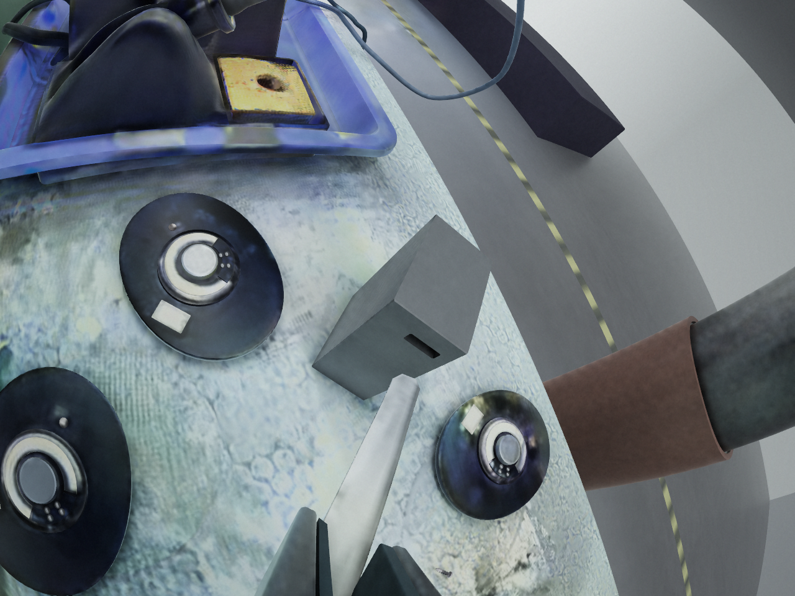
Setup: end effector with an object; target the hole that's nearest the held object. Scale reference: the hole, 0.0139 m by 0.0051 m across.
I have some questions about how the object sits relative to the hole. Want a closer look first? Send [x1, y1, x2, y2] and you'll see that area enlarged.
[280, 310, 540, 570]
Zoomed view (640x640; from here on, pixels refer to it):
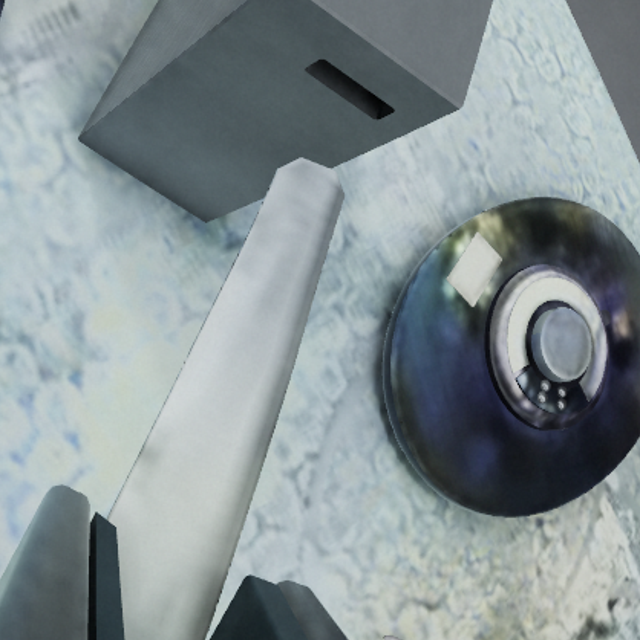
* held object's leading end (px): (316, 169)
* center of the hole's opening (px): (350, 90)
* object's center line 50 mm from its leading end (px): (182, 508)
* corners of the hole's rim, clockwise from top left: (302, 69), (322, 57), (396, 110), (376, 121)
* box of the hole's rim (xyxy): [302, 57, 396, 121]
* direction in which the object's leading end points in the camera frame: [0.29, -0.57, 0.77]
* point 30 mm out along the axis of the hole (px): (277, 271)
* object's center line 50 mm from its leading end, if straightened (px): (167, 521)
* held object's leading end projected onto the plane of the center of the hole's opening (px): (350, 83)
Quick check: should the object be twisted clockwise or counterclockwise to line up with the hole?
clockwise
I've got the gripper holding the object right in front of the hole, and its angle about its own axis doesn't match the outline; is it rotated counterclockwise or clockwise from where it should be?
It's rotated 23° counterclockwise from where it should be.
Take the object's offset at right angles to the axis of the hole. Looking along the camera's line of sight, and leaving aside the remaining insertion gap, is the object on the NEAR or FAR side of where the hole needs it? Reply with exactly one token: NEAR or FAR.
NEAR
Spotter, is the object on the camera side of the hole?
Yes
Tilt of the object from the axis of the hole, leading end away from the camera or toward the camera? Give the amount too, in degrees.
away, 12°
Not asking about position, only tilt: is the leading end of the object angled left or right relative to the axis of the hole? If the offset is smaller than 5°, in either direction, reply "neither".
neither
